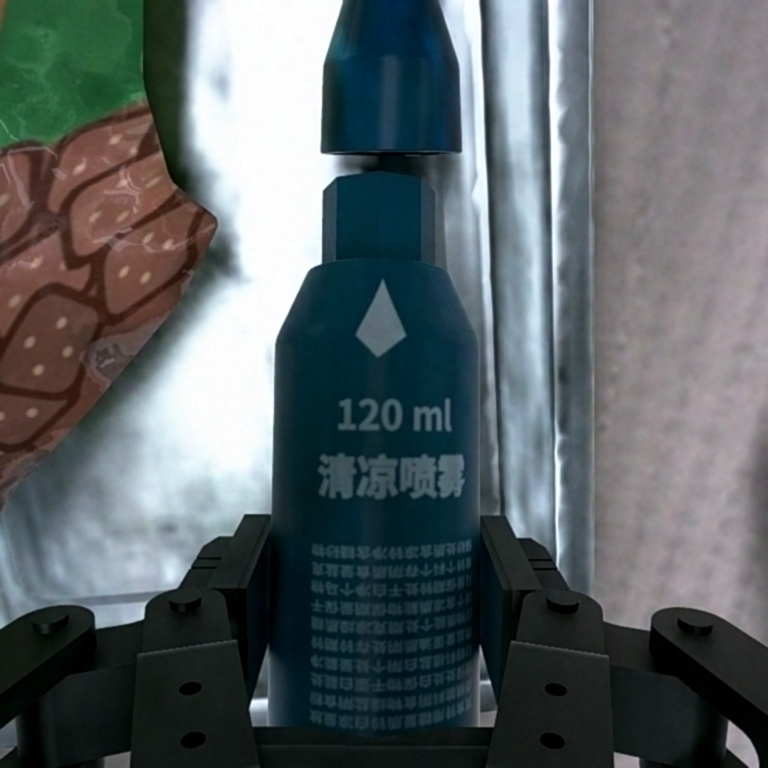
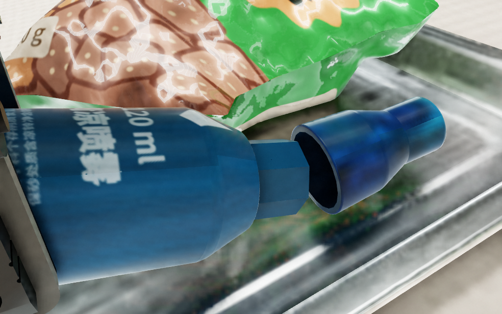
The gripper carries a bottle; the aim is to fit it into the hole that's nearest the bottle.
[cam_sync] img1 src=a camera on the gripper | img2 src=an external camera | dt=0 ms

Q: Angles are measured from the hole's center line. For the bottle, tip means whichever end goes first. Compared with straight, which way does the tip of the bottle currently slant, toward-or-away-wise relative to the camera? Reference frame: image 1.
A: Away from the camera

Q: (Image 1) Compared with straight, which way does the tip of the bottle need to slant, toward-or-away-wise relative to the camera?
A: Toward the camera

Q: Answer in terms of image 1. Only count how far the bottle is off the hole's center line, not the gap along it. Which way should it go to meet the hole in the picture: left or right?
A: Right

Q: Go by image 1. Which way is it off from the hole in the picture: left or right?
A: Left

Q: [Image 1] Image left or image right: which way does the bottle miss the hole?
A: Image left
